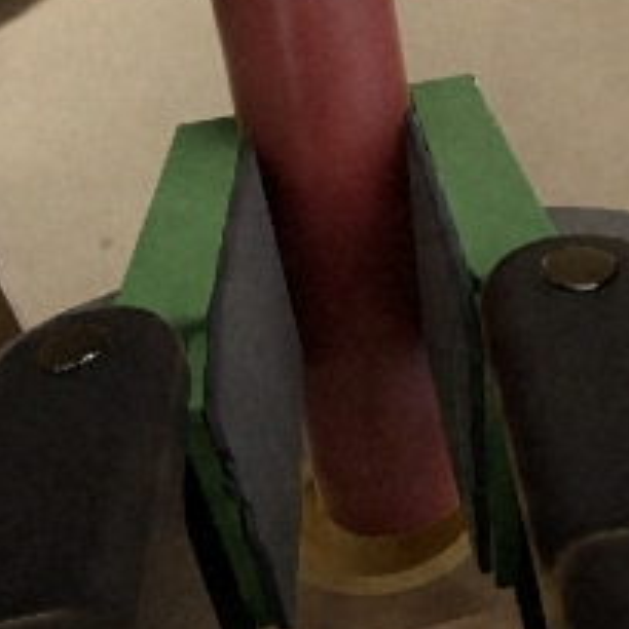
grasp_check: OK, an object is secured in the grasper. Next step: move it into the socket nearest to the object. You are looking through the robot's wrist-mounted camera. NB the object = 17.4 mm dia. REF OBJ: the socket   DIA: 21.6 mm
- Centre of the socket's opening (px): (382, 503)
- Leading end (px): (393, 488)
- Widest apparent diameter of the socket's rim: 188 px
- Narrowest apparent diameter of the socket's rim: 128 px
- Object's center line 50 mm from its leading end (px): (315, 63)
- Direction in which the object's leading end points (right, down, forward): [0.16, 0.95, 0.27]
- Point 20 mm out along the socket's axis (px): (355, 355)
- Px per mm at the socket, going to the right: 8.6
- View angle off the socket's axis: 50.2°
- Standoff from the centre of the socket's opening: 2.0 mm
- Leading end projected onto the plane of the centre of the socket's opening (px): (396, 502)
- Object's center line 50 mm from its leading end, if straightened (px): (320, 66)
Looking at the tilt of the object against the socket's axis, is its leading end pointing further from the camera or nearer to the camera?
Nearer
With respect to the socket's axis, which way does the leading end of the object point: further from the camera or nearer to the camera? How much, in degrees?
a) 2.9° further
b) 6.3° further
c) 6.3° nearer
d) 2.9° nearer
d
